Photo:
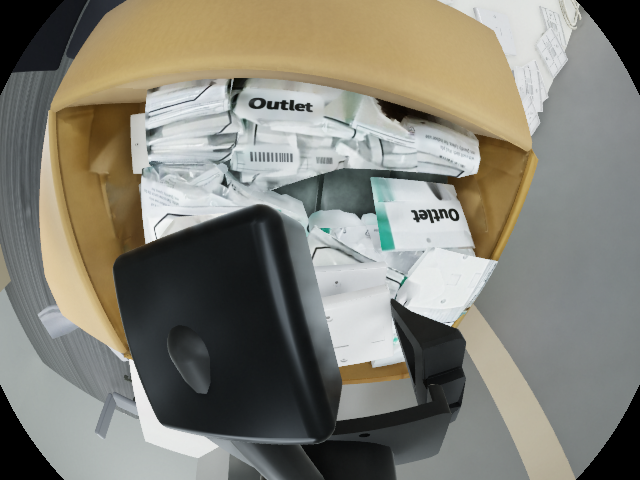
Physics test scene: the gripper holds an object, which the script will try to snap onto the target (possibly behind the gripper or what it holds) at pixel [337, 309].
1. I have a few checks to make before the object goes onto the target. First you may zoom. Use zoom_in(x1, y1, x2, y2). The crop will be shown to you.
zoom_in(210, 220, 420, 430)
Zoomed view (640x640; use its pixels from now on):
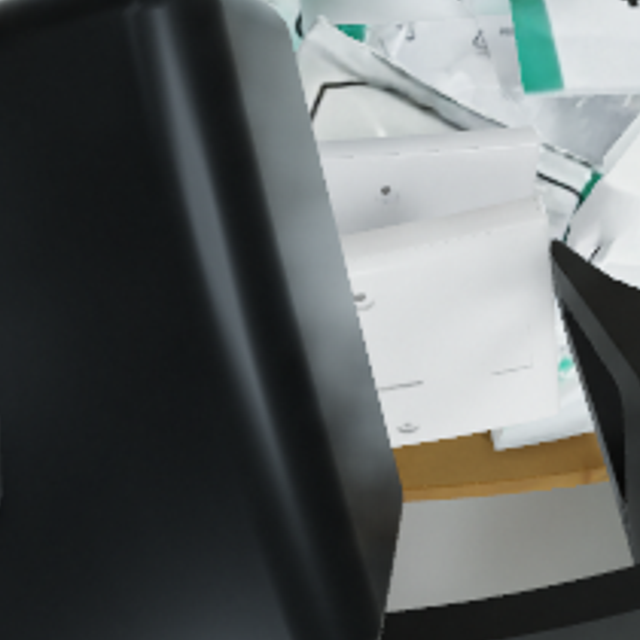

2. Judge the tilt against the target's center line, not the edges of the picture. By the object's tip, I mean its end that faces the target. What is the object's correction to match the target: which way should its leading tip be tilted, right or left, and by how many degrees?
Left, 4.6 degrees

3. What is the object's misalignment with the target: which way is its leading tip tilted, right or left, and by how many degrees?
Right, 4.6 degrees

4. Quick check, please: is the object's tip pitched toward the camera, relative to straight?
Yes

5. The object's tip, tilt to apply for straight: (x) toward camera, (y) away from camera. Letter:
y

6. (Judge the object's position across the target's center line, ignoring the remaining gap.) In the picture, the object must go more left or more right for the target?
More right

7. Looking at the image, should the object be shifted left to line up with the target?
No

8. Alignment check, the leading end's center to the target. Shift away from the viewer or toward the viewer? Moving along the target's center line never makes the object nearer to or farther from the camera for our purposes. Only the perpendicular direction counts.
Away

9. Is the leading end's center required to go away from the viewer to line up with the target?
Yes

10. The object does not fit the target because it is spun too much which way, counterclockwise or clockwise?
counterclockwise

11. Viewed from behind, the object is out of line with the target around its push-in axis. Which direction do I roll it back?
Clockwise

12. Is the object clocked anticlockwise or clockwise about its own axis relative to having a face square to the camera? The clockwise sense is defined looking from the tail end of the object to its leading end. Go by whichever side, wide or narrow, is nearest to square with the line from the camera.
Anticlockwise
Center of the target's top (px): x=387, y=272
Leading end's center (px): x=385, y=345
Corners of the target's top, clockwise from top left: x=230, y=171, x=541, y=146, x=504, y=343, x=259, y=367
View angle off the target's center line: 46.5 deg
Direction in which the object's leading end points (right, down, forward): [-0.02, -0.54, 0.84]
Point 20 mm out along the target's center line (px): x=397, y=321
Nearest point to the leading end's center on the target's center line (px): x=404, y=358
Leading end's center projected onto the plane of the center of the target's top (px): x=369, y=258
